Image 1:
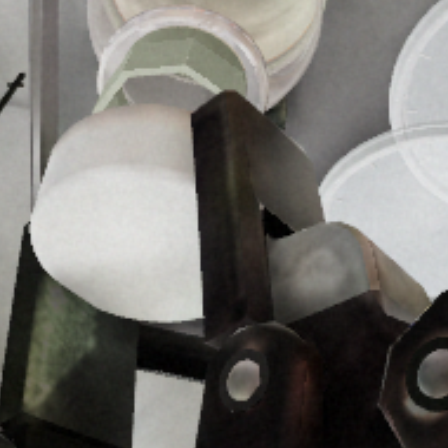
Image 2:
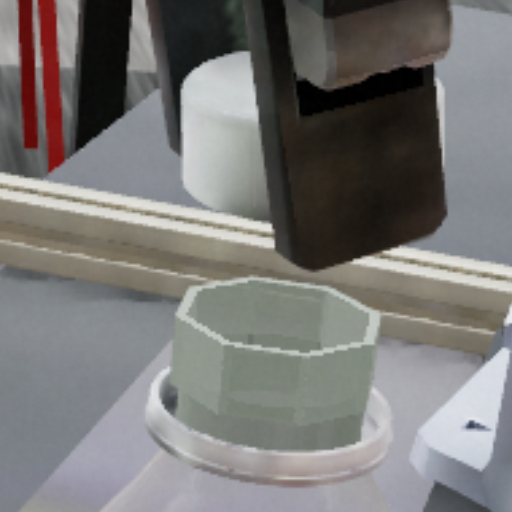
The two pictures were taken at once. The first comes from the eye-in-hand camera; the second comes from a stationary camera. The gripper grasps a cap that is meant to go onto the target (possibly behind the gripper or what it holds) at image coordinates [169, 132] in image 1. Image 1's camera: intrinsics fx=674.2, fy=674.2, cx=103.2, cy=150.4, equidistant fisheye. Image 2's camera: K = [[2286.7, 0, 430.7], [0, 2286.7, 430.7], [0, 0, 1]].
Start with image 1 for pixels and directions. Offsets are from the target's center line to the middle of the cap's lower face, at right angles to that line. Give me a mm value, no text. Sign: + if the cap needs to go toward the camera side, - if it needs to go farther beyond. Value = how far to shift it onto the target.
-3
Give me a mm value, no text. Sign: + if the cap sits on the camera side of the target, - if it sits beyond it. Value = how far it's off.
3
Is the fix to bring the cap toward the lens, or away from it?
Away from the lens, 3 mm.
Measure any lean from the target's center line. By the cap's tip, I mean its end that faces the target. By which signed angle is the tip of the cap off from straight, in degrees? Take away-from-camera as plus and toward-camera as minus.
-4°
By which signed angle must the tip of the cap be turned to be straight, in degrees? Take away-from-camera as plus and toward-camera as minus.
+4°
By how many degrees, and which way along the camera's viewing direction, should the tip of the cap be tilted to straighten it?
4° away from the camera
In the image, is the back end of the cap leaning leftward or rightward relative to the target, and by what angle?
Rightward, 4°
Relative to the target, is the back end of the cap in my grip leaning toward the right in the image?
Yes
